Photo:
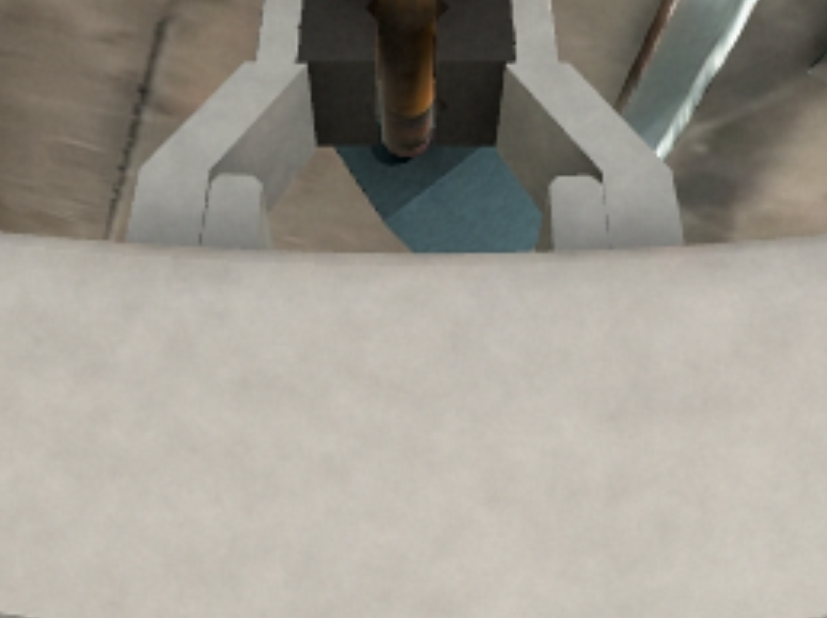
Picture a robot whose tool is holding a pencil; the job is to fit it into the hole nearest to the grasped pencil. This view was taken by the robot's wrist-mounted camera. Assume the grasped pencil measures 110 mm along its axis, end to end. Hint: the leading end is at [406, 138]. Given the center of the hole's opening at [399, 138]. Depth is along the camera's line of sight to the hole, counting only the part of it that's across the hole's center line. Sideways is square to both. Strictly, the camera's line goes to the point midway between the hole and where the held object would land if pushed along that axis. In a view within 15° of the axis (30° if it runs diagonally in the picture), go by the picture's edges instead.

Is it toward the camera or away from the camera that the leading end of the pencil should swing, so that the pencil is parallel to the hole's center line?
toward
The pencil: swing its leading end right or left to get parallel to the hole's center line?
right
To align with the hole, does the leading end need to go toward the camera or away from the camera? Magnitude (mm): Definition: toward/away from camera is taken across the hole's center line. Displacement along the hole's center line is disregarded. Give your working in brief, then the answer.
Leading end at [406, 138], hole at [399, 138]
Gap along the axis ≈ 2.8 mm
Pushed straight in, it lands at [413, 146]
Its miss has a component of 15.4 px toward the camera
Scale that way ≈ 4.31 px/mm
Offset = 15.4 / 4.31 = 3.6 mm
Answer: away, 3.6 mm
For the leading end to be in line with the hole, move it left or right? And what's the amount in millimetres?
left, 0.9 mm
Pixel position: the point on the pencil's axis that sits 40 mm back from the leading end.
[406, 29]
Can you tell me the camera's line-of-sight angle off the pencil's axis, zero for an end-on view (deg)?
22°
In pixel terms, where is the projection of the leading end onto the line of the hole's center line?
[392, 130]
